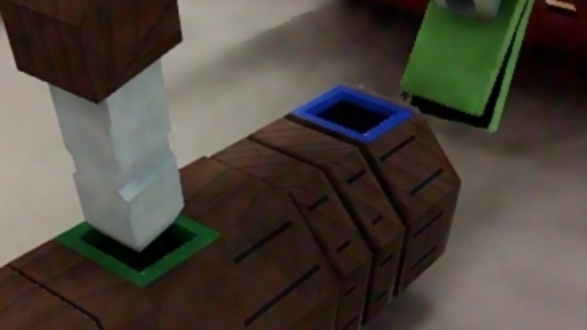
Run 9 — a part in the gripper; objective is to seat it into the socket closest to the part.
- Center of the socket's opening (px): (138, 236)
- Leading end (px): (137, 227)
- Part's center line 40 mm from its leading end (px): (93, 19)
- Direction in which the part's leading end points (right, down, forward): [0.09, 0.72, 0.69]
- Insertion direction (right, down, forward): [-0.05, 0.83, 0.55]
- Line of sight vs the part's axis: 47°
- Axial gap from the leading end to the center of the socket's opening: 5 mm
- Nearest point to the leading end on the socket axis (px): (138, 212)
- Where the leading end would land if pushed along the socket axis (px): (137, 252)
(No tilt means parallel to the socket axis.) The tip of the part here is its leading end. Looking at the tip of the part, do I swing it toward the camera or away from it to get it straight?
Toward
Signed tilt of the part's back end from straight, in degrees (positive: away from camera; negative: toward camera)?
-10°
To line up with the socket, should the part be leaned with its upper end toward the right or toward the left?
Its upper end should be leaned toward the right.
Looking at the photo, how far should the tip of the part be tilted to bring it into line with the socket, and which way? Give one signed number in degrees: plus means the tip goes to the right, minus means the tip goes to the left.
-9°
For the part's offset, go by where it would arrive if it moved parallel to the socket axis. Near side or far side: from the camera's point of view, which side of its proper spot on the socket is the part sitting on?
Near side
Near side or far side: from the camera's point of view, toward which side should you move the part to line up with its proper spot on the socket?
Far side
